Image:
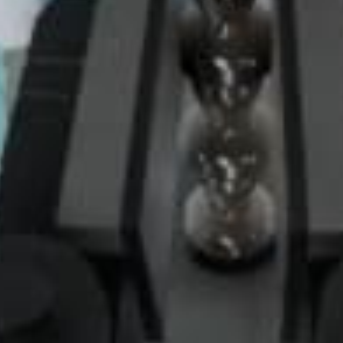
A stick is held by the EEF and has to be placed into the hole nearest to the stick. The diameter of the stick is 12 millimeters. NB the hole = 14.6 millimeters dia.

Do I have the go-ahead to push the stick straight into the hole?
No. Shift the stick 1.5 mm farther from the camera. Then guide it straight in.
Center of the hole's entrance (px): (231, 234)
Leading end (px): (230, 229)
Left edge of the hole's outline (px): (180, 235)
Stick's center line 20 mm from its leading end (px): (228, 130)
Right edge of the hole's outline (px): (282, 233)
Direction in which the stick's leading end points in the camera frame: [-0.03, 0.81, 0.59]
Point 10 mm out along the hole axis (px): (230, 188)
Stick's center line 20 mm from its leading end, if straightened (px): (228, 128)
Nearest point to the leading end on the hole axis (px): (231, 221)
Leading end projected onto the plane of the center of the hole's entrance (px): (231, 242)
